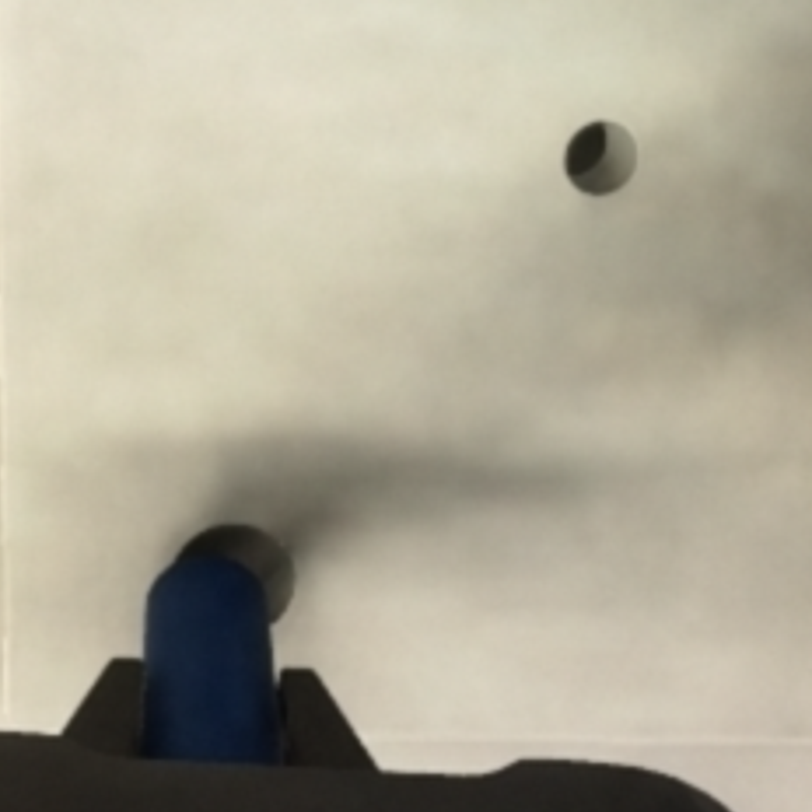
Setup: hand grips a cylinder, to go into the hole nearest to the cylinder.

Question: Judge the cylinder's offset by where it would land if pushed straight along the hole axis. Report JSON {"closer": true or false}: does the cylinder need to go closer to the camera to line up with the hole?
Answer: {"closer": true}
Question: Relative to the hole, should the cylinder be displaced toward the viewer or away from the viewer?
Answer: Toward the viewer
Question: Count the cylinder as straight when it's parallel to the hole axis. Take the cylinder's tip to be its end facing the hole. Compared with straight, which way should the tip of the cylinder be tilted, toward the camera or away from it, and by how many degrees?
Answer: Away from the camera, 6°
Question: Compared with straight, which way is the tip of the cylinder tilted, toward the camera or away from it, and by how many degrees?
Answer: Toward the camera, 6°
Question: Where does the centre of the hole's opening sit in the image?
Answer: (233, 581)
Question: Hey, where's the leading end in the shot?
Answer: (206, 606)
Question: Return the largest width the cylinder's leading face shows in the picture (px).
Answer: 123
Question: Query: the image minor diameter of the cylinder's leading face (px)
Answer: 104
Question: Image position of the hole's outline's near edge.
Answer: (230, 524)
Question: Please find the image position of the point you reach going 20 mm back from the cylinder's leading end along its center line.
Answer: (208, 696)
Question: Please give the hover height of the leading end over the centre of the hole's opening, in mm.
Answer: 3.2
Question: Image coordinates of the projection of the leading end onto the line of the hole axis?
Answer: (234, 592)
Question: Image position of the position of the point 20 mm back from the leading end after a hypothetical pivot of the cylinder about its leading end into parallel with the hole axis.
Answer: (209, 681)
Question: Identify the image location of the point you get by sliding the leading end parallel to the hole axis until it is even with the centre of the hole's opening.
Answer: (206, 595)
